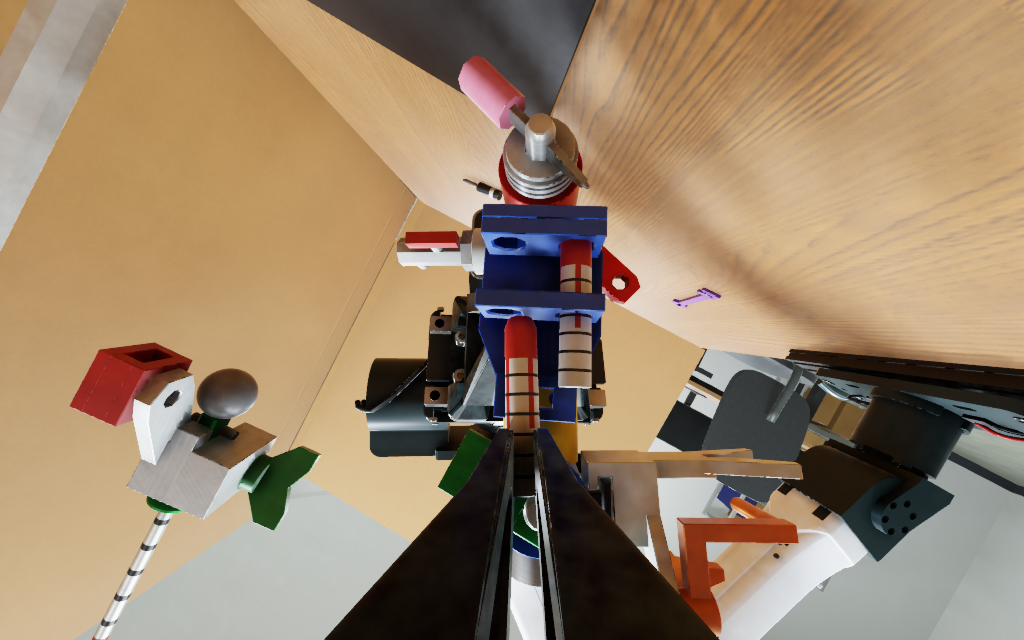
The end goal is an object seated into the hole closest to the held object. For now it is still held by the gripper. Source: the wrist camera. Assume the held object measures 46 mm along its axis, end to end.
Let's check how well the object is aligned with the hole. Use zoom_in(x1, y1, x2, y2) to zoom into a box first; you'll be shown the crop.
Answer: zoom_in(460, 280, 610, 430)
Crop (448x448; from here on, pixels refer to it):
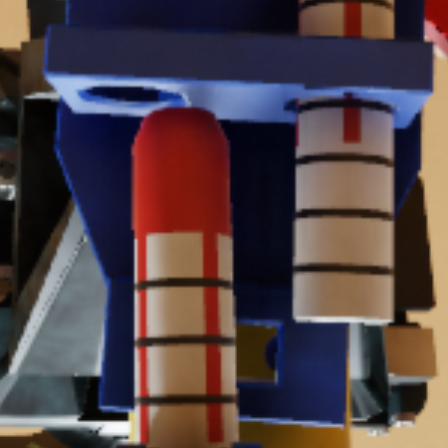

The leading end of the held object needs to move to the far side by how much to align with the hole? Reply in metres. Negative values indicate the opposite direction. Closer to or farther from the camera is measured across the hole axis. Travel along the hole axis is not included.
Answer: 0.0020

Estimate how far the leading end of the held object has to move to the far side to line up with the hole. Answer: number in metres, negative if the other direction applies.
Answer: 0.0020

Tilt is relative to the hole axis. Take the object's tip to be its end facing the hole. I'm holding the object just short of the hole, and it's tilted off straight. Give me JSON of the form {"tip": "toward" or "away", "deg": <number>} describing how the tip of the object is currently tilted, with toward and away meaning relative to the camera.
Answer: {"tip": "away", "deg": 4.9}

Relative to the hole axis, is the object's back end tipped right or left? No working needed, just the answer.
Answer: right

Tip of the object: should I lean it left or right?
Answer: Right.
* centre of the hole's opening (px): (133, 97)
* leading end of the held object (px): (180, 114)
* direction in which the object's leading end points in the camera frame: [-0.01, -0.97, 0.26]
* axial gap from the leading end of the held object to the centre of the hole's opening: 0.0019 m
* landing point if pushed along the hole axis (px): (181, 95)
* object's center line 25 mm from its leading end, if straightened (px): (167, 383)
